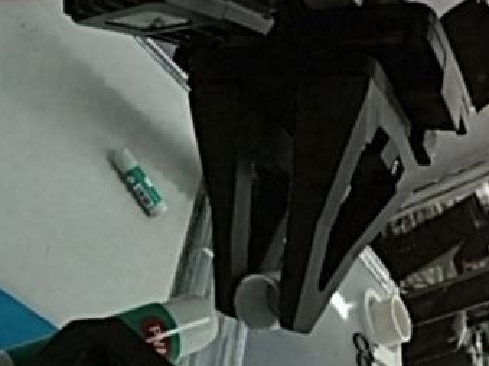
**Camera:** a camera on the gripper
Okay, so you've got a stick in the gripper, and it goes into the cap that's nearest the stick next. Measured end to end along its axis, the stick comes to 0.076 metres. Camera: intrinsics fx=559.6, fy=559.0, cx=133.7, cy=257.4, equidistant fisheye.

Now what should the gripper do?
Swing the stick's back end 7° up in the image and 14° towards the camera, pivoting on its leading end. Shift the stick 0.7 mm up in the image and 7.8 mm towards the camera. Then guide it straight in.
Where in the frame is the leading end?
(202, 318)
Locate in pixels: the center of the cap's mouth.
(257, 303)
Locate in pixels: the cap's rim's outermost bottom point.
(263, 329)
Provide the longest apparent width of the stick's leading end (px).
50 px
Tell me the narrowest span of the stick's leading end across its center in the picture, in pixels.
29 px
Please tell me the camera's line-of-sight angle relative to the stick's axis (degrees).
54°
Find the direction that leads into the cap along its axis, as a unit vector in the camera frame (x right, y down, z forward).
[0.72, -0.06, 0.70]
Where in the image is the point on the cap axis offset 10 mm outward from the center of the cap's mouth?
(240, 307)
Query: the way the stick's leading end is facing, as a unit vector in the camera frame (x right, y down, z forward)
[0.83, -0.23, 0.51]
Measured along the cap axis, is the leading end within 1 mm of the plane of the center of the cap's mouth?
no
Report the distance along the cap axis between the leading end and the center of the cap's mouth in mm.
20.1 mm
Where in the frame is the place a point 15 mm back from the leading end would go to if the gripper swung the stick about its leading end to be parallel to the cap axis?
(170, 325)
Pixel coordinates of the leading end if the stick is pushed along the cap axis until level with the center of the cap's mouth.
(239, 309)
